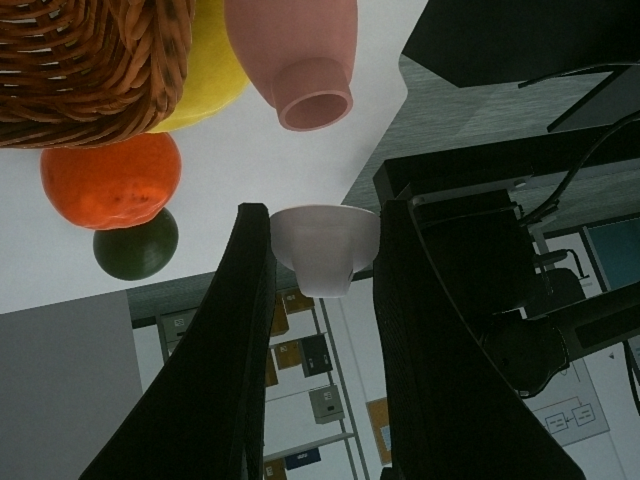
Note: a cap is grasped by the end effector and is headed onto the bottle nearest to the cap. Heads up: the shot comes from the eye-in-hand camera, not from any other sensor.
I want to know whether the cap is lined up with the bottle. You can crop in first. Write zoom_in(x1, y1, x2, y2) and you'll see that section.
zoom_in(140, 40, 450, 350)
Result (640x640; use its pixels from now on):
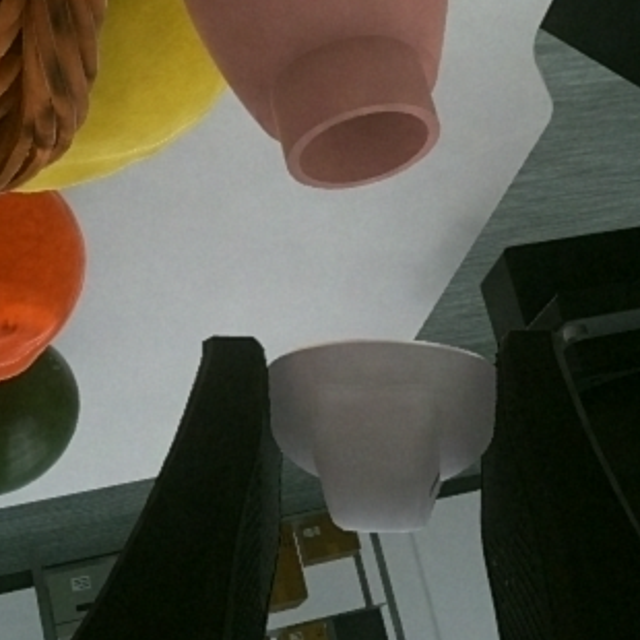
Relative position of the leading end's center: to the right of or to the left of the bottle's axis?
Left
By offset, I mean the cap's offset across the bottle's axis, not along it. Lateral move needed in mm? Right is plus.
4.8 mm
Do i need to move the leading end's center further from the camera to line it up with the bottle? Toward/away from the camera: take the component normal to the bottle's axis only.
No
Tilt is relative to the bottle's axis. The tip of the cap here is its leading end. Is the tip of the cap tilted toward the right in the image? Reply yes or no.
yes
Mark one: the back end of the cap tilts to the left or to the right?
left
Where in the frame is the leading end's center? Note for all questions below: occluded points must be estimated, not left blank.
[383, 369]
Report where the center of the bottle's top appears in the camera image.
[364, 149]
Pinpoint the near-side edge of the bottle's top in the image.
[355, 109]
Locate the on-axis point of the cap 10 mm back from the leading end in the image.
[381, 451]
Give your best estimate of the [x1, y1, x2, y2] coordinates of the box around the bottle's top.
[286, 103, 440, 189]
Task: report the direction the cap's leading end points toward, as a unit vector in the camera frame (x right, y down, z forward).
[0.03, -0.97, 0.22]
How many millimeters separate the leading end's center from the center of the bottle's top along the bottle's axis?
24.9 mm
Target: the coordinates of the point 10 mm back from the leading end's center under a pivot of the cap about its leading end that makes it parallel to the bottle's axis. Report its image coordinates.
[404, 448]
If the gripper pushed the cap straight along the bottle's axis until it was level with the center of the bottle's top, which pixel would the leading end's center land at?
[334, 188]
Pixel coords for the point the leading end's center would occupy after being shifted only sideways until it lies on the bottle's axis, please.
[418, 340]
